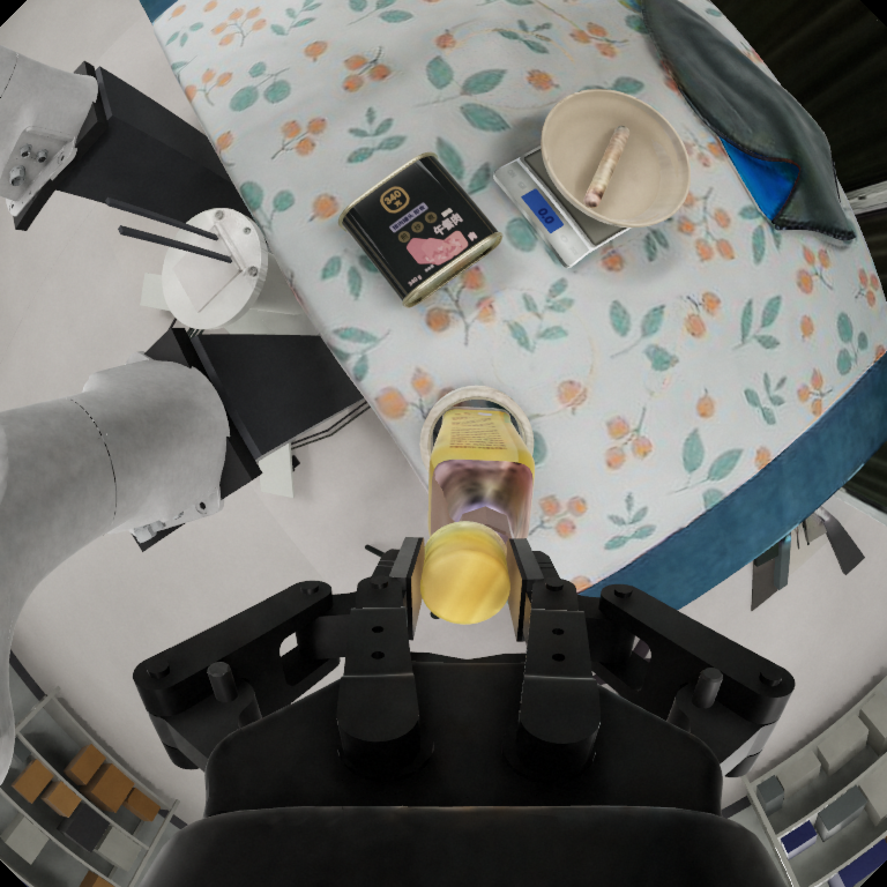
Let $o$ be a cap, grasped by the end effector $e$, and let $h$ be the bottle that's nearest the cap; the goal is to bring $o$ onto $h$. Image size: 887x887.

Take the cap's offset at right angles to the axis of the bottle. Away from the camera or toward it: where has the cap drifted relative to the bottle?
Toward it
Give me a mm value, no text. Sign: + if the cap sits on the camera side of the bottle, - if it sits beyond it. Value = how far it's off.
2.1
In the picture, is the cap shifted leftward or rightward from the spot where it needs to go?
It's shifted leftward.
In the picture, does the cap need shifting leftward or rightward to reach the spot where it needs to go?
It needs shifting rightward.
